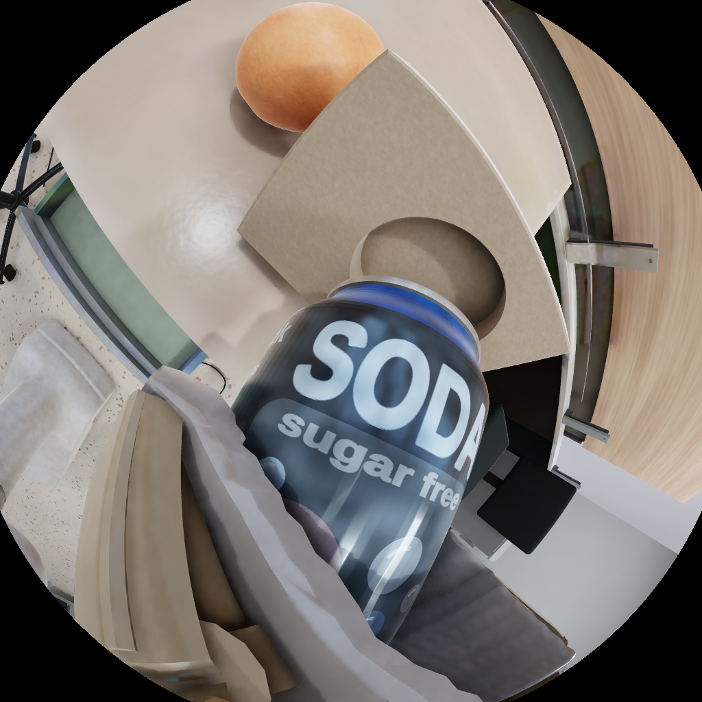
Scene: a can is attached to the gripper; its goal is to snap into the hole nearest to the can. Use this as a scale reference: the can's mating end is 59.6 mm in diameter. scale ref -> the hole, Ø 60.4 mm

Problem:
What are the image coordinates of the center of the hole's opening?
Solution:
(424, 294)

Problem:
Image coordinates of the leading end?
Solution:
(399, 338)

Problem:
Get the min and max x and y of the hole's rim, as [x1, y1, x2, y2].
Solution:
[349, 216, 505, 350]

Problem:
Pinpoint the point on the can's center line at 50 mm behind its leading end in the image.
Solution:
(331, 483)

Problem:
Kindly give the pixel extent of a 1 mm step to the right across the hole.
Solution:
2.7

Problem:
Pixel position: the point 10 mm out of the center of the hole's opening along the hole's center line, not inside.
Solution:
(418, 310)

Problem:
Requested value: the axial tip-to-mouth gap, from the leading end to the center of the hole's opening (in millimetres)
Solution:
20.8 mm

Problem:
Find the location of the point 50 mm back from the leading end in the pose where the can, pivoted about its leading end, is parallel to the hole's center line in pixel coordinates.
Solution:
(334, 483)

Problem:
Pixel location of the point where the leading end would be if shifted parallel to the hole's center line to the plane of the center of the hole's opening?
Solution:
(414, 300)

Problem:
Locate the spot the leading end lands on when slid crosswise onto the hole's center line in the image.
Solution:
(410, 332)

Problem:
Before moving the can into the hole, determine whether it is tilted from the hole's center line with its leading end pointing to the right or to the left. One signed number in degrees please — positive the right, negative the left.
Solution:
1

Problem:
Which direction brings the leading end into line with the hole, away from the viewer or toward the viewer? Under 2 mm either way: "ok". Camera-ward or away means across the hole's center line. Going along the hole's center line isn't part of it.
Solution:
toward

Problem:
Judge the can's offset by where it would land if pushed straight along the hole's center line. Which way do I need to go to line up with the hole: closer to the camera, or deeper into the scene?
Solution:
Closer to the camera.

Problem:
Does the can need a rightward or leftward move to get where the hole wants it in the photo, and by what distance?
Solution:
Rightward, 2.5 mm

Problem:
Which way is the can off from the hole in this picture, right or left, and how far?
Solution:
Left, 2.5 mm

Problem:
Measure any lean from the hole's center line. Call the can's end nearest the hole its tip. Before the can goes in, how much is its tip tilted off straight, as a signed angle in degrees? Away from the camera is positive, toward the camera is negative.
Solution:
-8°

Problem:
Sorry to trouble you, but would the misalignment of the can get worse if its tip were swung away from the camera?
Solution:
No

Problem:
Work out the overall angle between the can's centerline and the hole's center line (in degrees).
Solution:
8 deg
